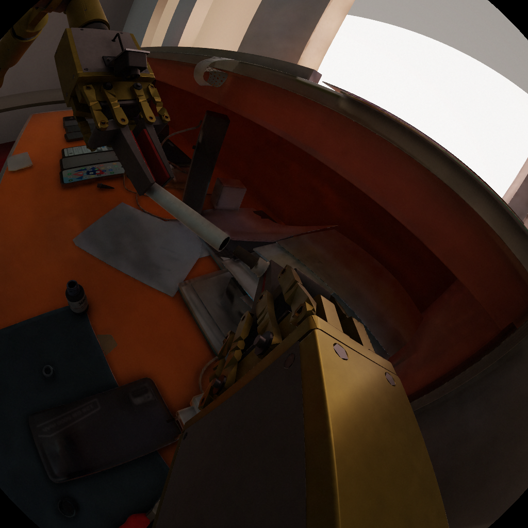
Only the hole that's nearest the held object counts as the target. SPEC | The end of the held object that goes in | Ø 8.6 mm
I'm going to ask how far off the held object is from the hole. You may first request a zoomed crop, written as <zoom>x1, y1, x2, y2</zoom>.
<zoom>190, 200, 290, 300</zoom>
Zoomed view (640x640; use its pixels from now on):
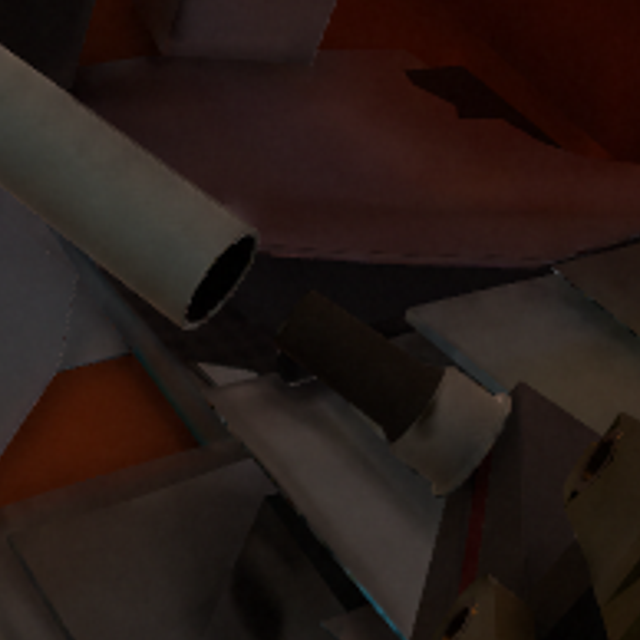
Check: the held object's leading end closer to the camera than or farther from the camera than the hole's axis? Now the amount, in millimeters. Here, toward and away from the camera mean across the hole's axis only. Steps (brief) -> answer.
Leading end at (290, 314), hole at (221, 280)
Gap along the axis ≈ 10.2 mm
Pushed straight in, it lands at (224, 265)
Its miss has a component of 6.0 px closer to the camera
Scale that way ≈ 2.48 px/mm
Offset = 6.0 / 2.48 = 2.4 mm
So: closer, 2.4 mm
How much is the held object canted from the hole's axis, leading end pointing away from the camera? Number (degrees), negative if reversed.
-19
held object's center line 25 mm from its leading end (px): (458, 435)
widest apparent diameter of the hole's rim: 107 px
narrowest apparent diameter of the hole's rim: 32 px
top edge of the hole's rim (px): (253, 236)
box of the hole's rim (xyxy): [186, 235, 255, 324]
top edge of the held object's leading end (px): (311, 285)
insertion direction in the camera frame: [-0.80, -0.58, 0.12]
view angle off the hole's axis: 73 degrees
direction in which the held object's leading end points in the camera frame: [-0.79, -0.58, -0.21]
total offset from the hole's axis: 2.9 mm
